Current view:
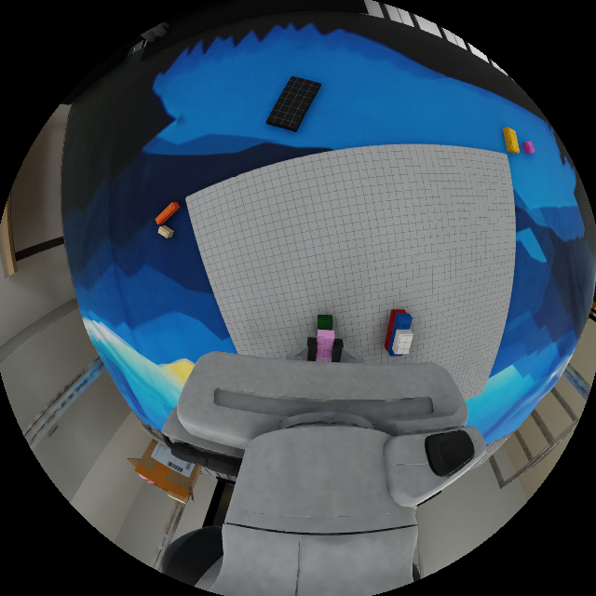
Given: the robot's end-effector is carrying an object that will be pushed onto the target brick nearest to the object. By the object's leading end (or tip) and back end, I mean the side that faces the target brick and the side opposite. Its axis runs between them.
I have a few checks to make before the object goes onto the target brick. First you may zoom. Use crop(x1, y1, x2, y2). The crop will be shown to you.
crop(270, 270, 370, 370)
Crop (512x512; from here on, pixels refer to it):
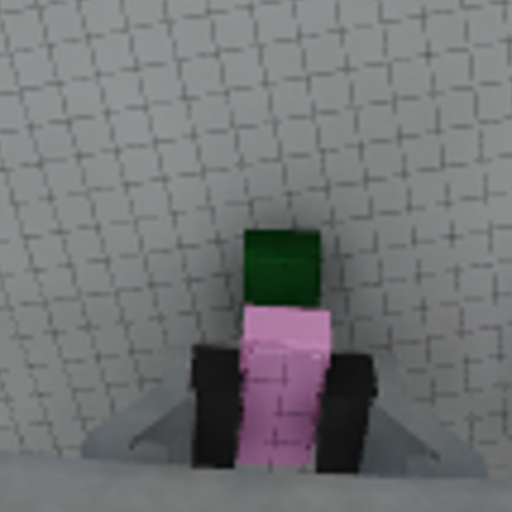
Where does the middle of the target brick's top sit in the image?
(280, 325)
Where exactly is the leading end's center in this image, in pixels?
(278, 370)
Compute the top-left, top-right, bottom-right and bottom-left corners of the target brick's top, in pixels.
(248, 260), (319, 262), (309, 386), (243, 384)
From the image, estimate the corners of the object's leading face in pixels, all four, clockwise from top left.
(245, 304), (330, 310), (309, 430), (231, 424)
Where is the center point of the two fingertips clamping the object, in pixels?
(278, 374)
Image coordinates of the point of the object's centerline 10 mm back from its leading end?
(278, 406)
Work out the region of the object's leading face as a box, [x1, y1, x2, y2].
[231, 304, 330, 430]
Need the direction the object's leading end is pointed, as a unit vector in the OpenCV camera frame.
[0.10, -0.51, 0.85]
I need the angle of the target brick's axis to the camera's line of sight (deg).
32.2 degrees
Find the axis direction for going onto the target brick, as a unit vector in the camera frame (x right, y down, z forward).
[0.10, -0.38, 0.92]
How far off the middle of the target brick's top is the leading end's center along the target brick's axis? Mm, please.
12.9 mm
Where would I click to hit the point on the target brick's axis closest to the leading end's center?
(280, 361)
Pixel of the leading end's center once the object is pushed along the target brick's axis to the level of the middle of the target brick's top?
(278, 334)
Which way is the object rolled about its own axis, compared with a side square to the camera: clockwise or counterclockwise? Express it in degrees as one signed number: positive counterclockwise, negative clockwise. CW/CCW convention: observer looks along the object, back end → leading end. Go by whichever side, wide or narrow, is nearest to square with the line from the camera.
-5.9
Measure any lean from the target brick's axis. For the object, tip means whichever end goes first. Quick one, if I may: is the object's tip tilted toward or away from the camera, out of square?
Toward
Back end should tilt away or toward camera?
toward
